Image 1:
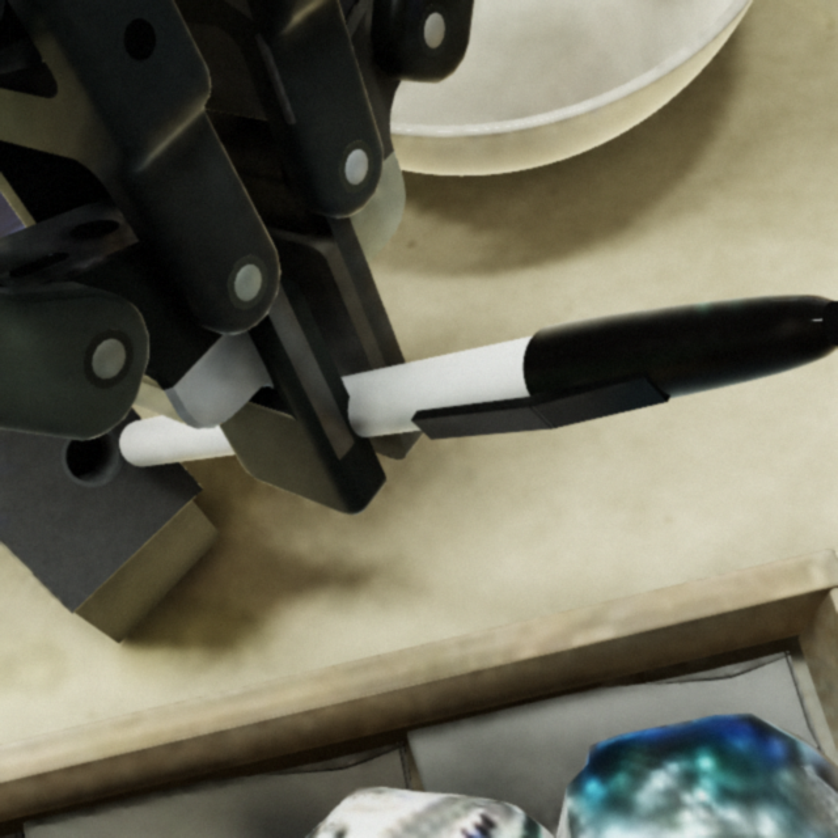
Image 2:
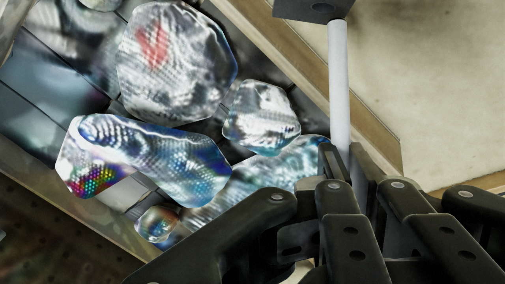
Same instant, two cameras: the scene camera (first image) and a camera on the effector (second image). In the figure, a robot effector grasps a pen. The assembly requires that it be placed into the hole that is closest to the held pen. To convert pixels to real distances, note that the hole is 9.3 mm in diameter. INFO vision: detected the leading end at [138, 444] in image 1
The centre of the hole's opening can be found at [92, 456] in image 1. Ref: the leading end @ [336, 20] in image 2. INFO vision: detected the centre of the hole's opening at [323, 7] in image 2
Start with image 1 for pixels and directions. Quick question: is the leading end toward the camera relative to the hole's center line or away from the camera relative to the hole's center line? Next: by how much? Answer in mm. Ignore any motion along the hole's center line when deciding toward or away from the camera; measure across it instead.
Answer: away, 6 mm
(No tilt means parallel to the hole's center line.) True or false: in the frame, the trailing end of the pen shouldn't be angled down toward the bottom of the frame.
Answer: False
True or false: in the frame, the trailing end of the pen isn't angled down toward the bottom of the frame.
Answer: True
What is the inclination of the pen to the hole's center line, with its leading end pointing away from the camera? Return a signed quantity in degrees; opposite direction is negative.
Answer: -3
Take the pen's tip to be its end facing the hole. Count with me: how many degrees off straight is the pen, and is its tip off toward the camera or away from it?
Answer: 3 degrees, toward the camera.
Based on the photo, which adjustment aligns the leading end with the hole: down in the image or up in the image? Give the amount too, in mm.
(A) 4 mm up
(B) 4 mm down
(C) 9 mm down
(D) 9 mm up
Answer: B
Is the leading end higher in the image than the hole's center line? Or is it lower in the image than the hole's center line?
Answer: higher
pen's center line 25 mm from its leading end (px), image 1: [197, 433]
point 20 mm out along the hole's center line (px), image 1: [123, 466]
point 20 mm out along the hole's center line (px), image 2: [316, 54]
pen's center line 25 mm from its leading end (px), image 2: [338, 77]
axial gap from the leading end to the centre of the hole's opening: 3 mm
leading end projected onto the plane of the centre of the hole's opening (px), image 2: [337, 13]
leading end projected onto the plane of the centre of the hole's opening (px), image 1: [133, 442]
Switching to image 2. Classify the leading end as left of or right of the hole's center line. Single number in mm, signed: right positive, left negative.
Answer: +6
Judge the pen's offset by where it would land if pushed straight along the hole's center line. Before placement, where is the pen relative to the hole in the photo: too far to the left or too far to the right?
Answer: It's too far to the right.
